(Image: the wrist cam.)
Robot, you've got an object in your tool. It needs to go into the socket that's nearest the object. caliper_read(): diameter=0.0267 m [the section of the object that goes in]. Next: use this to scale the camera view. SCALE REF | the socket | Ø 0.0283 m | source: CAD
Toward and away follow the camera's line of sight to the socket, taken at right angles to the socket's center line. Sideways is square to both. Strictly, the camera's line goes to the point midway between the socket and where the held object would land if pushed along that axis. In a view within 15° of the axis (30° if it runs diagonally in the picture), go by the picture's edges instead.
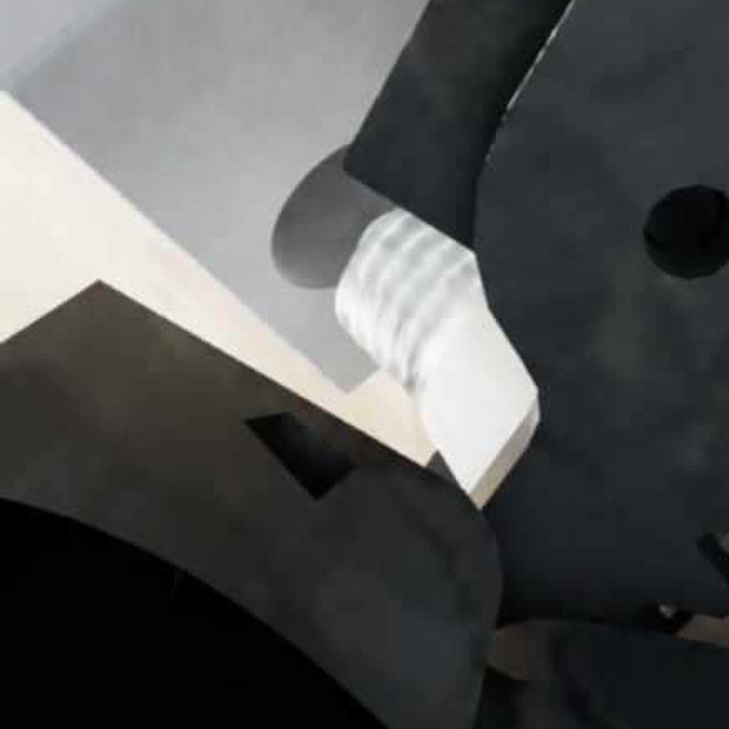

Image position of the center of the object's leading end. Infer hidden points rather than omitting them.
(375, 232)
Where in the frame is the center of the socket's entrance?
(359, 214)
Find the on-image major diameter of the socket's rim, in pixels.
200 px
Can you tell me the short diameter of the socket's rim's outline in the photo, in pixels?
118 px
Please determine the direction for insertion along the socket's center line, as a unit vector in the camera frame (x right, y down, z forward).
[-0.57, -0.70, 0.44]
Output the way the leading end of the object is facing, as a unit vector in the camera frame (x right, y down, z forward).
[-0.65, -0.63, 0.43]
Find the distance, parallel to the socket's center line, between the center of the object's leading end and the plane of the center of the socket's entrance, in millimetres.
1.0 mm
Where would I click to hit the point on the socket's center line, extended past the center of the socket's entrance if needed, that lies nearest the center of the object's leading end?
(363, 218)
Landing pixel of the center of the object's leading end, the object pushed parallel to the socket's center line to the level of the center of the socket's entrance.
(372, 228)
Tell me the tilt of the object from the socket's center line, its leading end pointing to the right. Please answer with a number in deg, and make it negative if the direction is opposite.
-6
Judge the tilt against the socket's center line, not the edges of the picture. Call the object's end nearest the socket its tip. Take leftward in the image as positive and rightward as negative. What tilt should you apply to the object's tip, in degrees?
-6°
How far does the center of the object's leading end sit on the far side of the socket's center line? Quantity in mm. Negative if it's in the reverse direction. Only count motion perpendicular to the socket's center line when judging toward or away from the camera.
4.7
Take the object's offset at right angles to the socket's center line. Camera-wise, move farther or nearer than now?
Nearer
